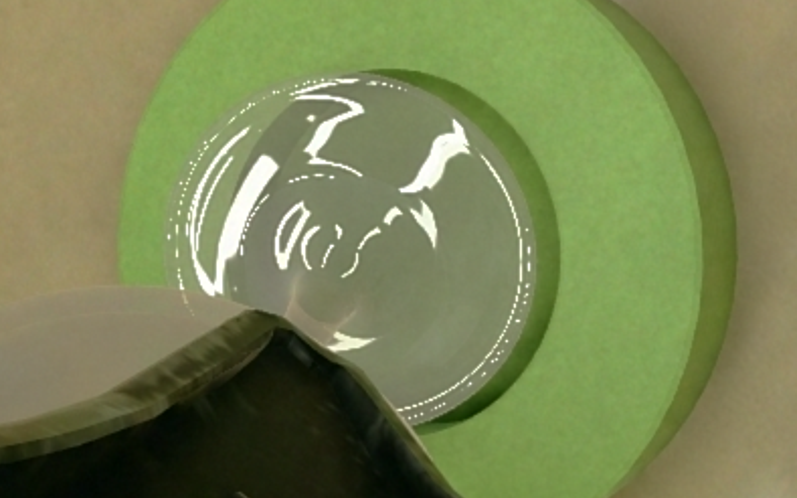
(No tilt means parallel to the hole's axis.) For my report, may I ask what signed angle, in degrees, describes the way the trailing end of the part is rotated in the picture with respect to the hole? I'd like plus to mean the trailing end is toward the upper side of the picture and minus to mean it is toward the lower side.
-16°

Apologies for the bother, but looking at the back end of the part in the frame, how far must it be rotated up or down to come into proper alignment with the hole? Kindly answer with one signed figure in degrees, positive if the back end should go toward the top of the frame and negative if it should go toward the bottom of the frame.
+16°

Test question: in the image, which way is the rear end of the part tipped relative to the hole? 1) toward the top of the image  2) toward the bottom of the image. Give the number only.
2

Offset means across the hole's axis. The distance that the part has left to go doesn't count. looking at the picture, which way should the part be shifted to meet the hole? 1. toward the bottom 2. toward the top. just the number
1

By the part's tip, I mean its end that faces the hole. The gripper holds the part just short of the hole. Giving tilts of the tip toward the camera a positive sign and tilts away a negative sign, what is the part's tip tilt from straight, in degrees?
-14°
